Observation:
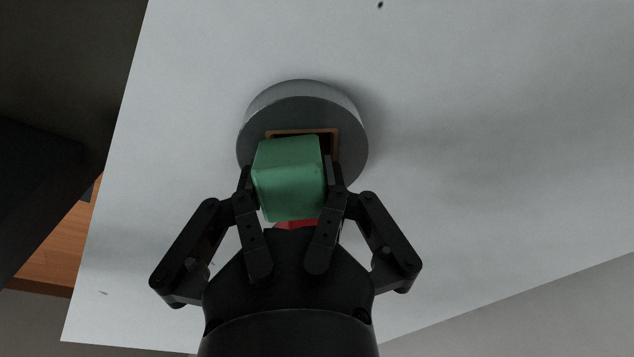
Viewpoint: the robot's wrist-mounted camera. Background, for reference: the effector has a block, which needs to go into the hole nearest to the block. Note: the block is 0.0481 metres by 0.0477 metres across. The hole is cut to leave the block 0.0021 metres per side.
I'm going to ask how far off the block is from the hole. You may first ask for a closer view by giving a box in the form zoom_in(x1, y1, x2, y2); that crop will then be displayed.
zoom_in(190, 90, 360, 260)
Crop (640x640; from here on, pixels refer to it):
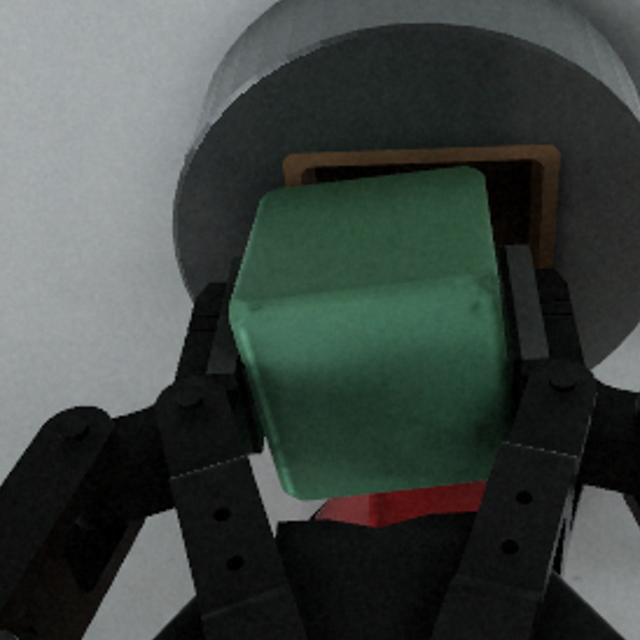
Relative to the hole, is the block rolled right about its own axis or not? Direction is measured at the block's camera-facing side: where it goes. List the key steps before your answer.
Across its leading end, its midline runs from (286, 281) to (492, 257)
Matched to the hole, that would run from (284, 273) to (492, 265)
So it's rolled about 5° left
So: No
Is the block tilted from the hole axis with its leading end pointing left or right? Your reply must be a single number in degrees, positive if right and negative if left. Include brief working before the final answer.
Leading end at (389, 269)
30 mm back along its center line: (385, 346)
If it were straight, that would be at (387, 362)
The difference has a component of 1.5 px left
At about 4.95 px/mm, that's 1.5 / 4.95 = 0.3 mm
Its rear end leans asin(0.3 / 30) = 1° that way, so its leading end points right
So: +1
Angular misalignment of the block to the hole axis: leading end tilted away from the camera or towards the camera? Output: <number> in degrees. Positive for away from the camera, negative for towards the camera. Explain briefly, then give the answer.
If it were straight, the block would be seen about 39° from end-on
It's seen about 31° from end-on
Its rear end leans 39 - 31 = 8° towards the camera, so its leading end points away from the camera
So: +8
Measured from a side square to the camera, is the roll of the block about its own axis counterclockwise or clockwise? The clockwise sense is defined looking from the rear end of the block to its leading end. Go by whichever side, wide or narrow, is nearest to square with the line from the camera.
Counterclockwise
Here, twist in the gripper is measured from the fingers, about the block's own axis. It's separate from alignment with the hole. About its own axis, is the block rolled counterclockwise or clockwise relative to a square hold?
Counterclockwise
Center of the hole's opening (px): (427, 259)
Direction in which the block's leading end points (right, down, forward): [-0.05, -0.57, 0.82]
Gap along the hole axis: 3.7 mm
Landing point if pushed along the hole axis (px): (389, 259)
